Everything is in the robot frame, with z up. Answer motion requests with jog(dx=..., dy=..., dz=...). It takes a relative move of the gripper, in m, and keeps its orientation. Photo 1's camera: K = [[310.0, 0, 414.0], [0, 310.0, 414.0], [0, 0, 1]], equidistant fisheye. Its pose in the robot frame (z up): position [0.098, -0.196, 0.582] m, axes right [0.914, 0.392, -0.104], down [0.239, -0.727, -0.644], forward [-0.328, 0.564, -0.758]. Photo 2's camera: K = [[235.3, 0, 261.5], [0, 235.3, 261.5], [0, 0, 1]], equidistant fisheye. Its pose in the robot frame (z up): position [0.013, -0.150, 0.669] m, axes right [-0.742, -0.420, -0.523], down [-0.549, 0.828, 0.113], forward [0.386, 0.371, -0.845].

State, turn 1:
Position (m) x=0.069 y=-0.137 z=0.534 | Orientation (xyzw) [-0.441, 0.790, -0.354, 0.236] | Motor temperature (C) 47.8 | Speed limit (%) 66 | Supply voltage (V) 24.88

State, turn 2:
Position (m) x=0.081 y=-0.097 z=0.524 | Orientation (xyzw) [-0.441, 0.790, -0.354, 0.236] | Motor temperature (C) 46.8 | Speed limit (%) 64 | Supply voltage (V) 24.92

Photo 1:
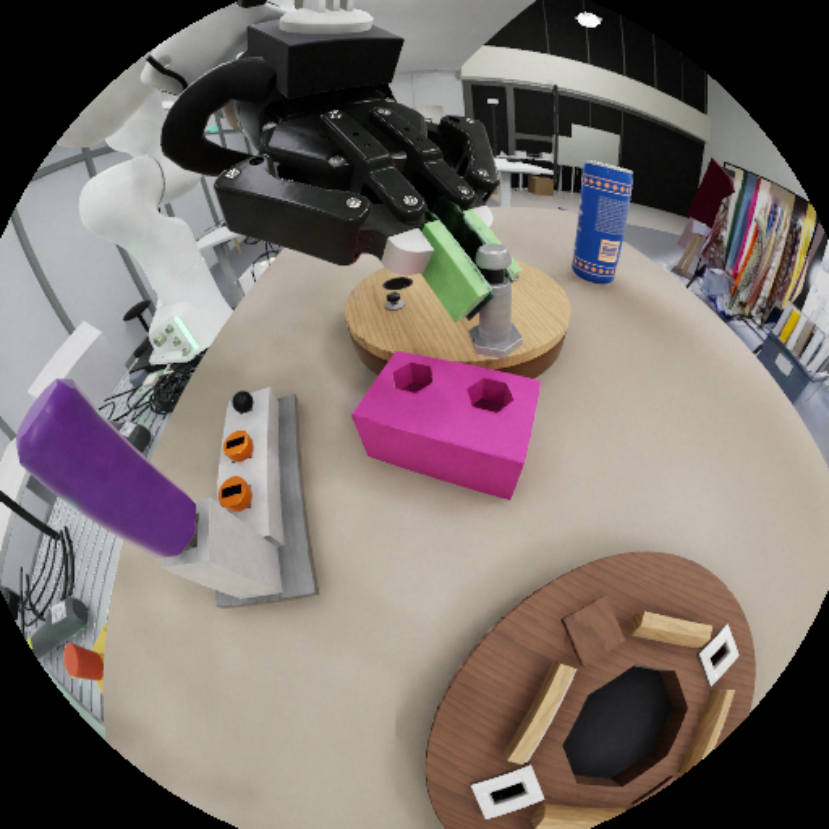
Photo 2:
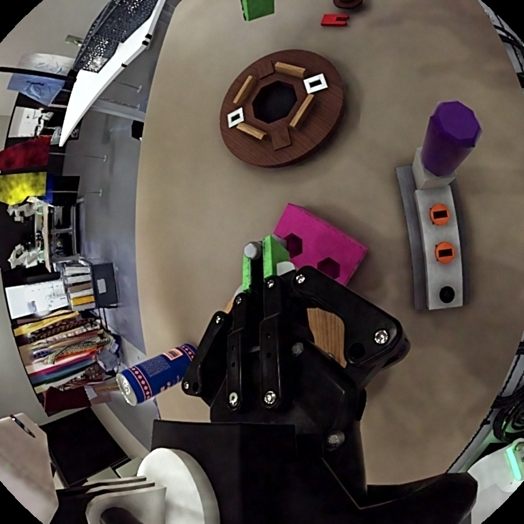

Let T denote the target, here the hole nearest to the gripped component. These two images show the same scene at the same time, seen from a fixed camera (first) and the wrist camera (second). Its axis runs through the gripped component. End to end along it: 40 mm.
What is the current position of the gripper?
x=0.081 y=-0.097 z=0.524
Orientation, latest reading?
[-0.441, 0.790, -0.354, 0.236]
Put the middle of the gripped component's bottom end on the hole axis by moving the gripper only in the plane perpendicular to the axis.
jog(dx=0.000, dy=0.000, dz=0.000)
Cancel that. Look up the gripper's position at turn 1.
x=0.069 y=-0.137 z=0.534
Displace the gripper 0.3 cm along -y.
jog(dx=0.000, dy=-0.003, dz=0.000)
